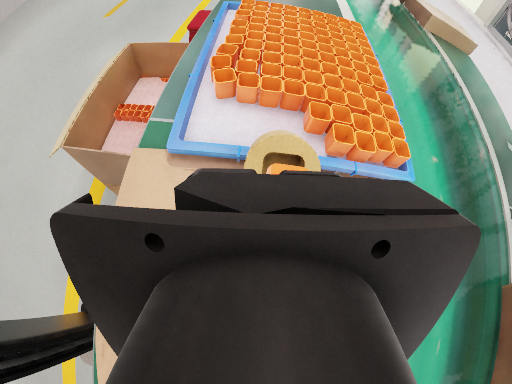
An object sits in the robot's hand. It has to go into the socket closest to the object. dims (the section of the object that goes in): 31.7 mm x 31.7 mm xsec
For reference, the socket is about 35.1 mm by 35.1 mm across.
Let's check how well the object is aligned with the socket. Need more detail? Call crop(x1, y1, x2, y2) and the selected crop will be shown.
crop(240, 140, 340, 240)
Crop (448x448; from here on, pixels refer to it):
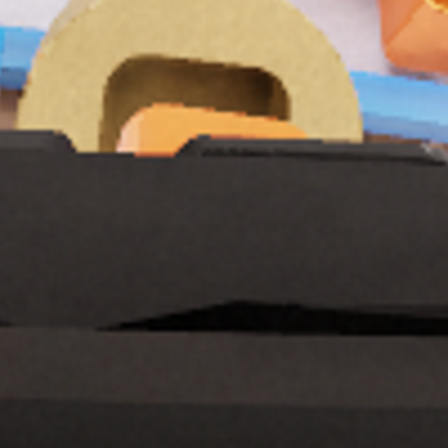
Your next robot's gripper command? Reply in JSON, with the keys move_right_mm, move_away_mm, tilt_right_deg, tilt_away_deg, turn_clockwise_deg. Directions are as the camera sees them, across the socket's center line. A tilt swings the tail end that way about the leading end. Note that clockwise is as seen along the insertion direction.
{"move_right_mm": -0.4, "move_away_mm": -0.4, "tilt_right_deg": 0, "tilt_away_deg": 2, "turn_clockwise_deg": -1}
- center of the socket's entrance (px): (191,151)
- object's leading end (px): (208,204)
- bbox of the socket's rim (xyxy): [88, 49, 296, 247]
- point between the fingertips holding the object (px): (115,248)
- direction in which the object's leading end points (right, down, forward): [0.05, -0.34, 0.94]
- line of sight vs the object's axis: 19°
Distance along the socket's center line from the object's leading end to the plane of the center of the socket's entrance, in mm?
Unclear from this far: probably 17 to 37 mm. A closer look would help.
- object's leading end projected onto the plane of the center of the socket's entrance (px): (193,152)
